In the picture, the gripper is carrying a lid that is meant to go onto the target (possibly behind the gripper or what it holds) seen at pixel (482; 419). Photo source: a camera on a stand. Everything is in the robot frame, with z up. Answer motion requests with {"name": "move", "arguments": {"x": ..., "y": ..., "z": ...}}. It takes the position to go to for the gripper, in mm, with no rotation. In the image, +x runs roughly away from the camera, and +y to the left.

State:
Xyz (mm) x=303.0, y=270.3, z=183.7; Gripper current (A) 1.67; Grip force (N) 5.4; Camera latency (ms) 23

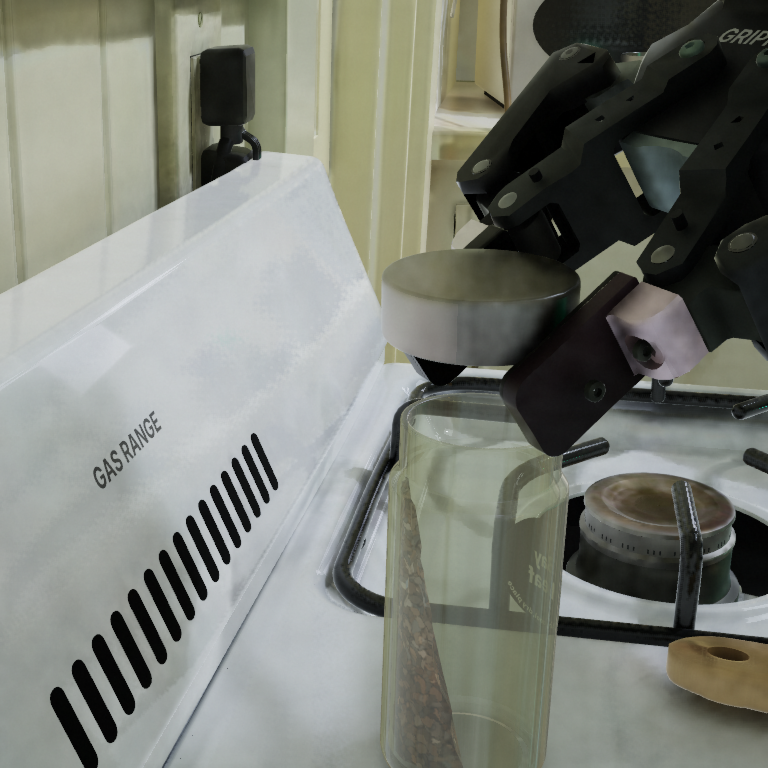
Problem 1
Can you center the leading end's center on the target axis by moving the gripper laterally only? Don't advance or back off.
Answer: {"name": "move", "arguments": {"x": 305.3, "y": 268.2, "z": 183.7}}
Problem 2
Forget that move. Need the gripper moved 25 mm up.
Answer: {"name": "move", "arguments": {"x": 303.0, "y": 270.3, "z": 208.7}}
